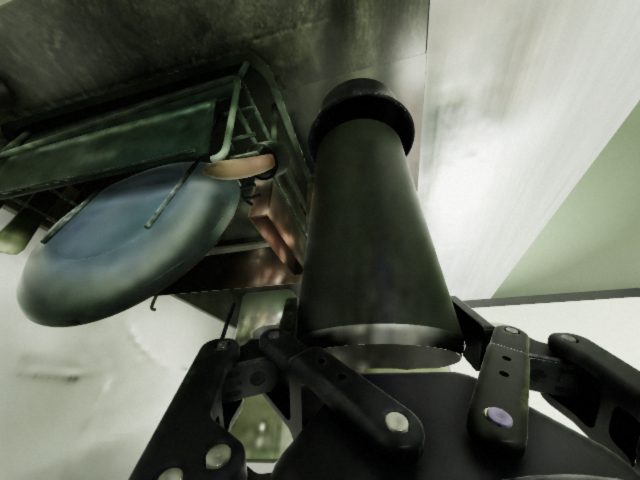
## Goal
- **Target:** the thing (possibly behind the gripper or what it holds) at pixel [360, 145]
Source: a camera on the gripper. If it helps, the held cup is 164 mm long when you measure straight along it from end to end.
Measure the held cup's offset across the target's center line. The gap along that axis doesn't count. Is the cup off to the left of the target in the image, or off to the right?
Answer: It's off to the left.
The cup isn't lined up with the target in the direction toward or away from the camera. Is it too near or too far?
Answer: Too far
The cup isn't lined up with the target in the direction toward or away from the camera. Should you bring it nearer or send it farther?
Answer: Nearer
